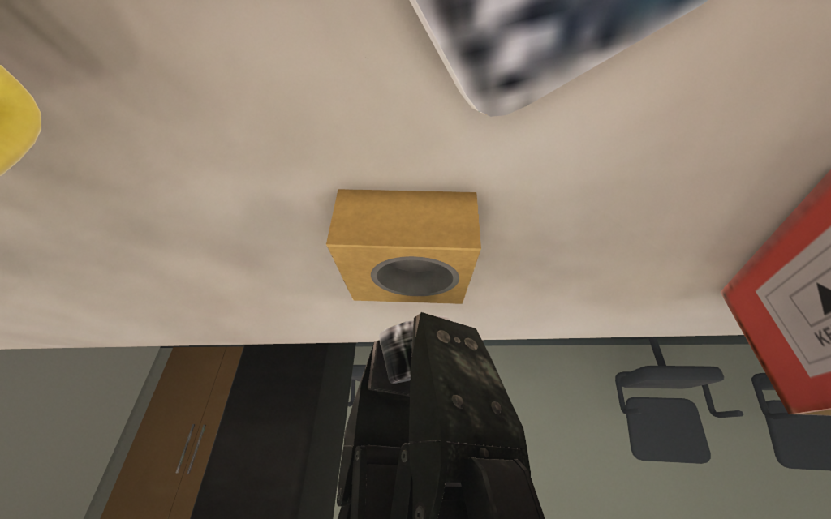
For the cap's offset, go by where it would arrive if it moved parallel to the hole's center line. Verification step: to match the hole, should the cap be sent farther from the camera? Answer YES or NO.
NO

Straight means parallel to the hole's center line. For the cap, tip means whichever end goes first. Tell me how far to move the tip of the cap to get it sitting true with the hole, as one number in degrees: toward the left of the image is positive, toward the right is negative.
-15.3°

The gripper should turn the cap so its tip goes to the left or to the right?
So the tip goes to the right.

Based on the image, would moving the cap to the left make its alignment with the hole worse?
No

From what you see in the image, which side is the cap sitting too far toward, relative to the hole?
The right

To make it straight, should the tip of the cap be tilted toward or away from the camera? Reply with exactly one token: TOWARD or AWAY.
AWAY

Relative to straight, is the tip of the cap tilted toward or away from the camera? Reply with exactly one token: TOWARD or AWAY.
TOWARD

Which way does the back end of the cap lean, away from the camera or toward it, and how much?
Away from the camera, 5.7 degrees.
